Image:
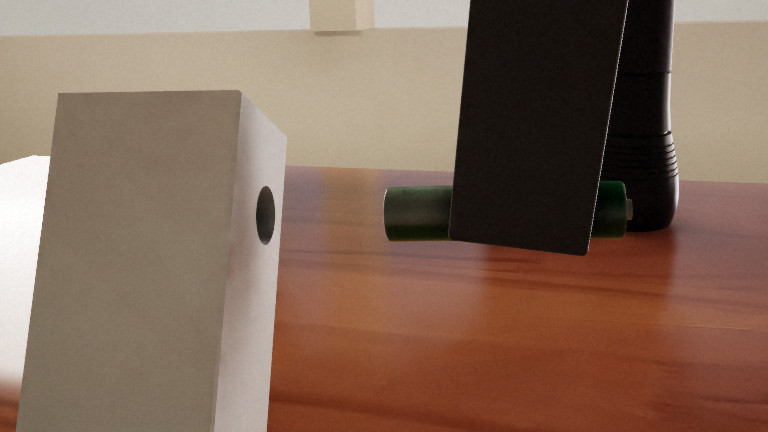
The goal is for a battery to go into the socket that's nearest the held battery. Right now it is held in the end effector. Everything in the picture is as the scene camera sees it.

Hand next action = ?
It's lined up and straight, so push it straight in.
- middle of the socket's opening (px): (265, 215)
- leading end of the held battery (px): (387, 214)
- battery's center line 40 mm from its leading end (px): (605, 209)
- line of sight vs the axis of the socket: 71°
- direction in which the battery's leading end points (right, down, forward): [-0.98, 0.02, 0.18]
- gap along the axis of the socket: 24.2 mm
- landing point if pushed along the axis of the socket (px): (265, 213)
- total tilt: 2°
